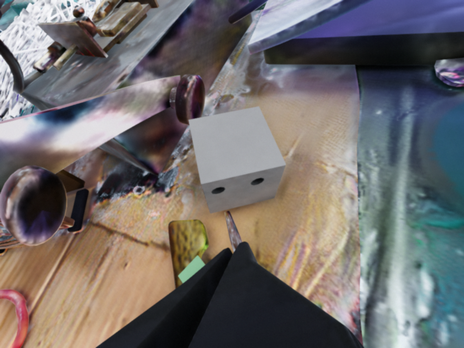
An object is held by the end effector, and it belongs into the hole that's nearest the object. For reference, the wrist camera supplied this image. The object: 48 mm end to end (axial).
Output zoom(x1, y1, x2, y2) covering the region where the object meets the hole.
zoom(170, 160, 270, 260)
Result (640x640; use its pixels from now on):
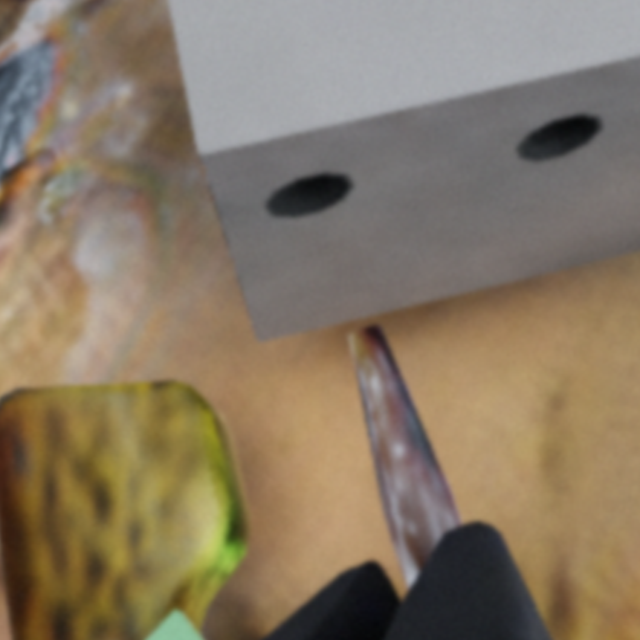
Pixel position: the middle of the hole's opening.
[309, 195]
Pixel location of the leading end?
[364, 329]
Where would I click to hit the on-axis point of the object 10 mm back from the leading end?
[401, 450]
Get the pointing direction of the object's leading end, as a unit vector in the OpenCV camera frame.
[-0.29, -0.83, 0.47]
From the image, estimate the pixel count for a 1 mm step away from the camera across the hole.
5.4
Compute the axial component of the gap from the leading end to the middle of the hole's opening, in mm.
13.9 mm
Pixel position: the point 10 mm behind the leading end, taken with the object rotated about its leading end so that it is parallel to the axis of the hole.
[394, 450]
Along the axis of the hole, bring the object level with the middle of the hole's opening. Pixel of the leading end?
[327, 180]
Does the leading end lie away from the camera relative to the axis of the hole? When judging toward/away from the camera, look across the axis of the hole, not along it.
No
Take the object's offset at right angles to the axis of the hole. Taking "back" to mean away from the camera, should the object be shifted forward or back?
back
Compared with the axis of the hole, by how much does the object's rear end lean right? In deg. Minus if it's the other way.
3
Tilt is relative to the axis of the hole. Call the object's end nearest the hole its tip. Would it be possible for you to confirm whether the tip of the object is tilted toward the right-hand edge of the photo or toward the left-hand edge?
It is tilted toward the left-hand edge.
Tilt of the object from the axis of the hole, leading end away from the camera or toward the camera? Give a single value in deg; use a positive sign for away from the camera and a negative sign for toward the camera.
-3
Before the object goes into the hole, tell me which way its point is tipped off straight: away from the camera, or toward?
Toward
